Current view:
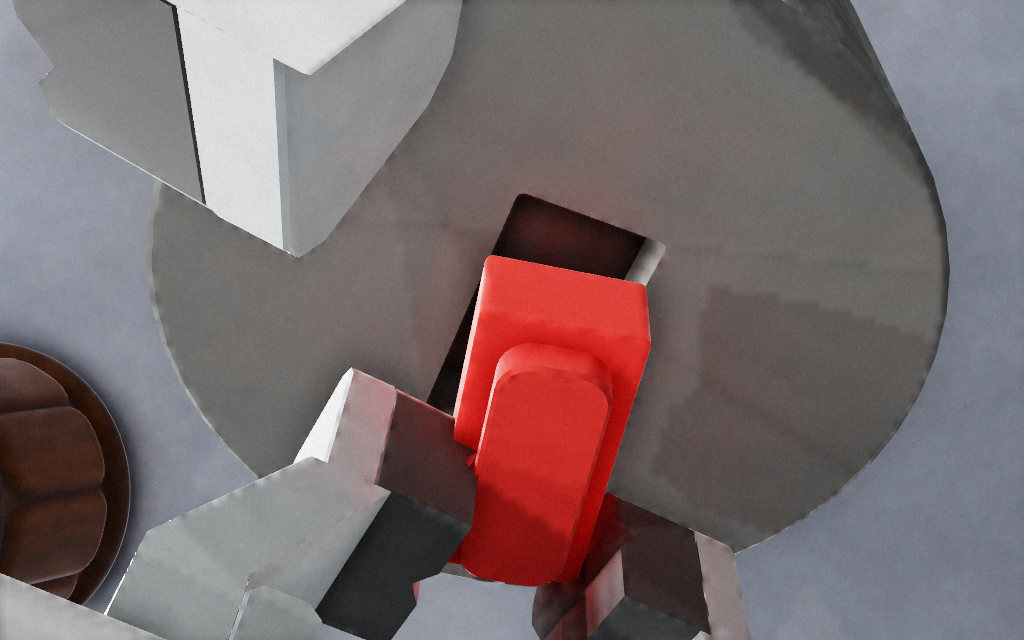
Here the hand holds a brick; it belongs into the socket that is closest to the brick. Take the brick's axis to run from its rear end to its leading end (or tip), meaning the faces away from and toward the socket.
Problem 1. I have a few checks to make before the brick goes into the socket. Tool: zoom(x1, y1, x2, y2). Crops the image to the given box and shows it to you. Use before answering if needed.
zoom(140, 40, 710, 610)
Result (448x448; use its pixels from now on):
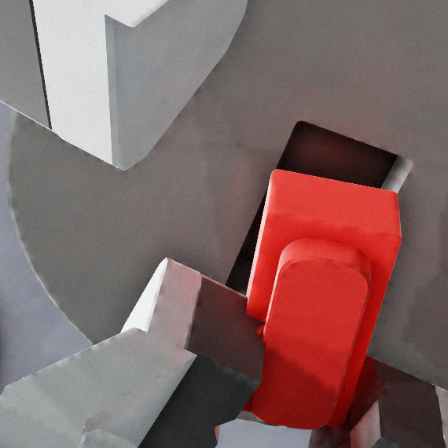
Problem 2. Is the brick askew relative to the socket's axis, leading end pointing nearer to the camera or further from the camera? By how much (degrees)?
4.6 degrees further
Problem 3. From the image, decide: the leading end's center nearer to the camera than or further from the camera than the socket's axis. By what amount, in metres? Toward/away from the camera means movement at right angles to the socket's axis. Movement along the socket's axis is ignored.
0.0006 m further
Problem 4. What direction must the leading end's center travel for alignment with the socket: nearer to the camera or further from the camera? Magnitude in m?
0.0006 m nearer
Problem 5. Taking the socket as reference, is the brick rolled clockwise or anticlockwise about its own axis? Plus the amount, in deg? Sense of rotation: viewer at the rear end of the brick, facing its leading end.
9.8 degrees anticlockwise
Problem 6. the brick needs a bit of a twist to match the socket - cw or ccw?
cw
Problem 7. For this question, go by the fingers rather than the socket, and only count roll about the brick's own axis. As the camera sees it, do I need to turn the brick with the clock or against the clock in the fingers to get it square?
with
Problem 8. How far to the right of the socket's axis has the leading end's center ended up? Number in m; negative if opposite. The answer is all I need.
0.0003
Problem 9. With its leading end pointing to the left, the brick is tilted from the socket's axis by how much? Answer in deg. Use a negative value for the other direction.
1.0
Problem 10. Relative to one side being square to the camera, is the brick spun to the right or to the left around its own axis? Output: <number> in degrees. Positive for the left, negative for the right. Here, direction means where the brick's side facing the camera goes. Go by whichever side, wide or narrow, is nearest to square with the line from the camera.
-9.2
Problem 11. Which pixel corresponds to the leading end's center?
(310,280)
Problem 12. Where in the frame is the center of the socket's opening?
(312,229)
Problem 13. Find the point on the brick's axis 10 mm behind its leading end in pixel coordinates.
(308,328)
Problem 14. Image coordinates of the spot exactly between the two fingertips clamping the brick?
(290,356)
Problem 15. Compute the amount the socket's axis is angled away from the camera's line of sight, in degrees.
37.5
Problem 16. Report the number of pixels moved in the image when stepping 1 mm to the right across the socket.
7.0
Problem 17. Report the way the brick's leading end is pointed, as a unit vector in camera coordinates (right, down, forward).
[0.05, -0.53, 0.84]
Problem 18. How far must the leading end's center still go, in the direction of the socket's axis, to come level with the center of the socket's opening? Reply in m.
0.0104 m
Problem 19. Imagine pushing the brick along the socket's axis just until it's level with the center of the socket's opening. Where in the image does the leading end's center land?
(314,233)
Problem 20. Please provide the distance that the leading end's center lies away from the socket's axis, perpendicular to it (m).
0.0007
